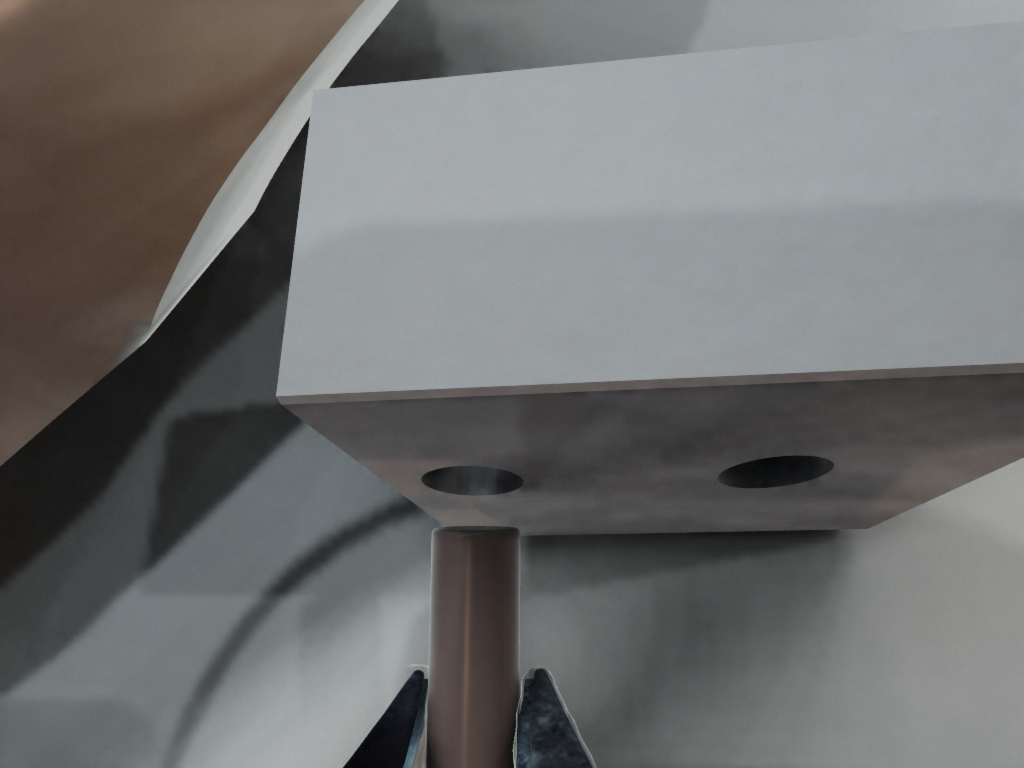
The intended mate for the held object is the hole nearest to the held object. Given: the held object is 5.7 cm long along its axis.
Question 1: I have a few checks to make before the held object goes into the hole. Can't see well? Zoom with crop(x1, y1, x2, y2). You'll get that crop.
crop(300, 258, 810, 768)
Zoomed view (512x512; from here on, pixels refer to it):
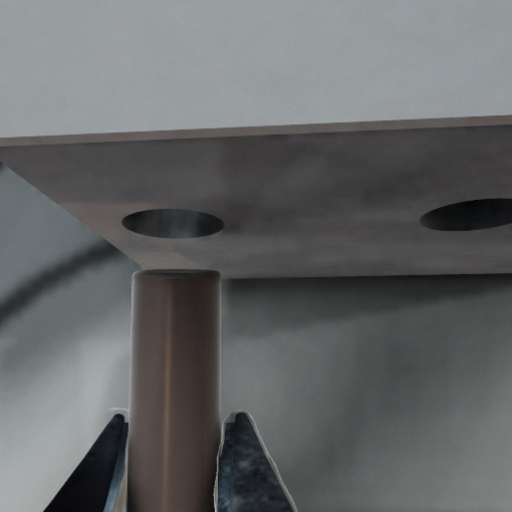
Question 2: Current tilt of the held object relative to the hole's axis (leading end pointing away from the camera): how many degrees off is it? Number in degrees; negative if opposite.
-11
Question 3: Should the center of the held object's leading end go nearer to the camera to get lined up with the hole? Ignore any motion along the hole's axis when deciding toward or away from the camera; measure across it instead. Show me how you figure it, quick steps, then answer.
Leading end at [177, 270], hole at [173, 224]
Gap along the axis ≈ 5.9 mm
Pushed straight in, it lands at [177, 228]
Its miss has a component of 3.4 px further from the camera
Scale that way ≈ 1.57 px/mm
Offset = 3.4 / 1.57 = 2.2 mm
Answer: Yes
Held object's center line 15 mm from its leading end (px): [175, 386]
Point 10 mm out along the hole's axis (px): [172, 299]
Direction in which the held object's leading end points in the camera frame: [0.00, -0.99, 0.16]
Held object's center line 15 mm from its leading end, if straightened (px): [175, 388]
